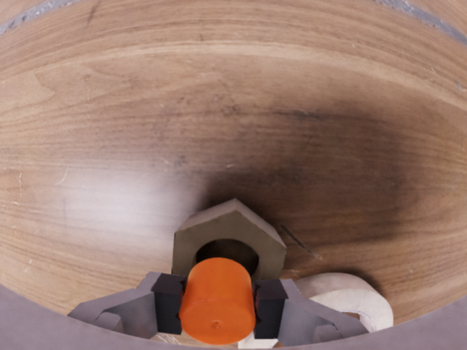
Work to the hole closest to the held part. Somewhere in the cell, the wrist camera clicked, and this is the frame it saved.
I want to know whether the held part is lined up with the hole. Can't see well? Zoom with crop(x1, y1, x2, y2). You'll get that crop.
crop(140, 190, 300, 350)
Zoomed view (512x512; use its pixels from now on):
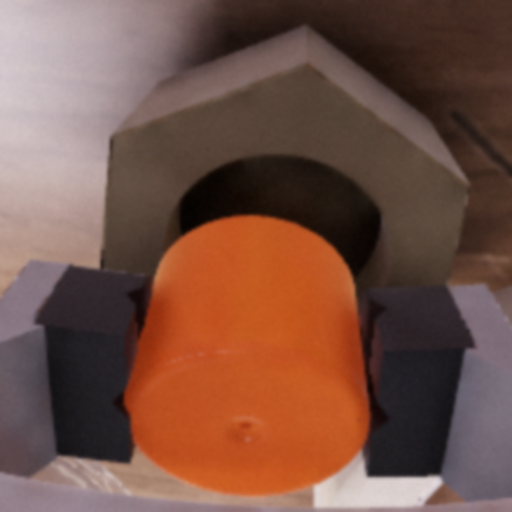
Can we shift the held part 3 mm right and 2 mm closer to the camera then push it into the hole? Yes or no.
No. Tilt the held part's tail end 8° closer to the camera, pivoting on its leading end. Then make that move, and guide it straight in.
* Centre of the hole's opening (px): (276, 260)
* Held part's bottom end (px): (254, 298)
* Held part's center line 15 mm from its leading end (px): (248, 374)
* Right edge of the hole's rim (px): (390, 269)
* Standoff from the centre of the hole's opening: 8 mm
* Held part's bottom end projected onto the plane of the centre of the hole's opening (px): (257, 272)
